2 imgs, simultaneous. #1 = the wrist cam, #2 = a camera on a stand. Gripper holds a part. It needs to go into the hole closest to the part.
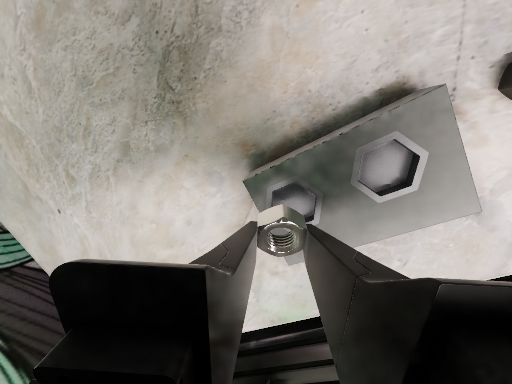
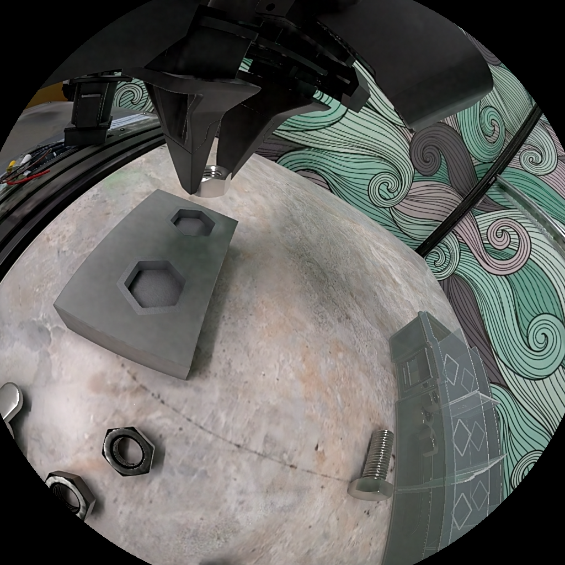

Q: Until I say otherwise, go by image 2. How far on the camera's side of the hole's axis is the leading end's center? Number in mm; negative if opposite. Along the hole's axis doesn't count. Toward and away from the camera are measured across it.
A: -4.7
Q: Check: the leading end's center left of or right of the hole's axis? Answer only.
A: Right
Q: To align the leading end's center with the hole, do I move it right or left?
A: Left
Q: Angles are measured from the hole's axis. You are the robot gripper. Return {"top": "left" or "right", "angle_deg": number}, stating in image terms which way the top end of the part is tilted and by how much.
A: {"top": "left", "angle_deg": 14.9}
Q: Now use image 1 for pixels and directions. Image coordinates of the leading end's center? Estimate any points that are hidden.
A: (280, 223)
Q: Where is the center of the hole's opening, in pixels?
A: (292, 205)
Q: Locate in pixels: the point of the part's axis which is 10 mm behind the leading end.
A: (280, 236)
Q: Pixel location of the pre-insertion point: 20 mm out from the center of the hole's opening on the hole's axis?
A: (290, 220)
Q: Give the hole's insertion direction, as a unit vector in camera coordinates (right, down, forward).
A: [0.22, -0.34, 0.92]
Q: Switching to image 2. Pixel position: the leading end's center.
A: (208, 189)
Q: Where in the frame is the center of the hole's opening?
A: (193, 221)
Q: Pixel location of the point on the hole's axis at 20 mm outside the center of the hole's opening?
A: (201, 196)
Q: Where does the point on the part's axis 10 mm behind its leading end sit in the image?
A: (209, 175)
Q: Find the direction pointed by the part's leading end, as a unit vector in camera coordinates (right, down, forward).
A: [-0.24, 0.64, 0.74]
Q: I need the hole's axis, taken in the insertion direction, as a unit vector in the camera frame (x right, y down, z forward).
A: [-0.48, 0.60, 0.64]
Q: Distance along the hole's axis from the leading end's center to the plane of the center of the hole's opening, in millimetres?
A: 23.5 mm
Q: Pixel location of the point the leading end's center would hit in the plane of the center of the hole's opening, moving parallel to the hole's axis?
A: (198, 218)
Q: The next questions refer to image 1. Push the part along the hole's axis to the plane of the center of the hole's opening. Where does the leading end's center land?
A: (284, 206)
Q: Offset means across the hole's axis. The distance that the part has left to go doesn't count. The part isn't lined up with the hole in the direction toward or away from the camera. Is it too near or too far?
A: Too far
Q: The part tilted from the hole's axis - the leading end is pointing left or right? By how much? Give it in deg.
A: 10.7° left
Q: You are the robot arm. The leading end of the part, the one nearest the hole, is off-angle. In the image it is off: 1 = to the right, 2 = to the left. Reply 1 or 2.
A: 2
